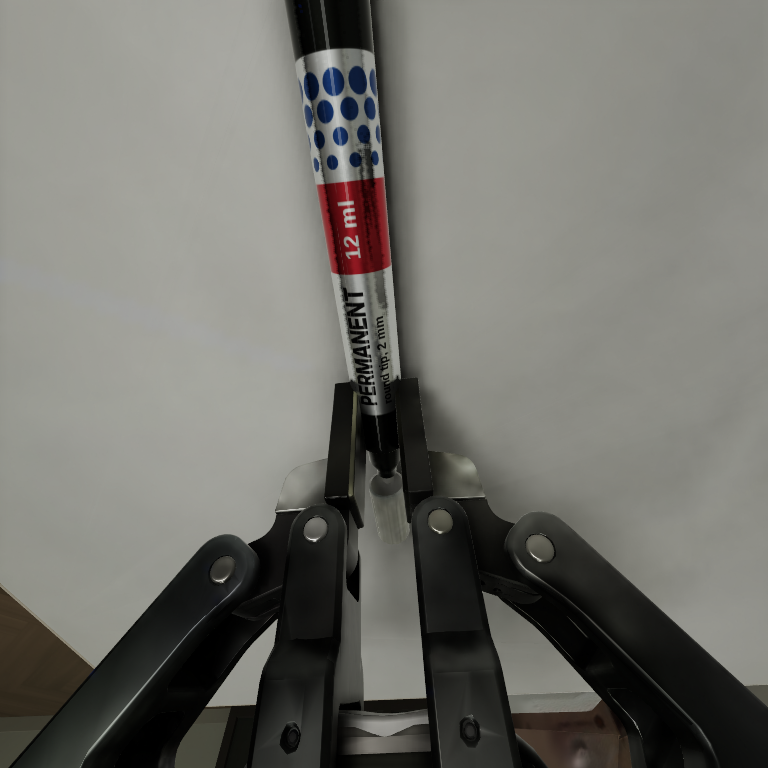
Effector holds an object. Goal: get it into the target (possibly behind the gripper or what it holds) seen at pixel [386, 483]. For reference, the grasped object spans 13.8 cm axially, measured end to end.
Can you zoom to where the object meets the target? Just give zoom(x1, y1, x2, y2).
zoom(330, 390, 440, 500)
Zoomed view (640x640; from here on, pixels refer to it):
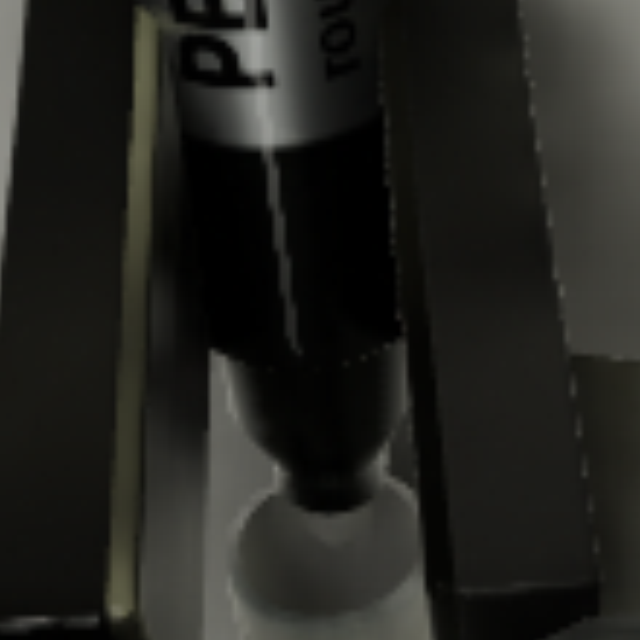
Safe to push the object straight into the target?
Yes. It's lined up and straight, so guide it straight in.
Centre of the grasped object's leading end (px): (340,542)
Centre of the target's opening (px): (329,541)
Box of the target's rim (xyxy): [238, 473, 420, 614]
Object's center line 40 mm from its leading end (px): (272,6)
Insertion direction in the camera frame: [0.11, 0.85, 0.52]
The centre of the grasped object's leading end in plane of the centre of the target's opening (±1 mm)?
Yes
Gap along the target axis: 0 mm
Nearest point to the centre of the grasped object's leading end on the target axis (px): (329,540)
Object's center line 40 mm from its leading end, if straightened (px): (262,7)
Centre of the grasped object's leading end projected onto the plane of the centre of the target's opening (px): (341,543)
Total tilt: 1 deg
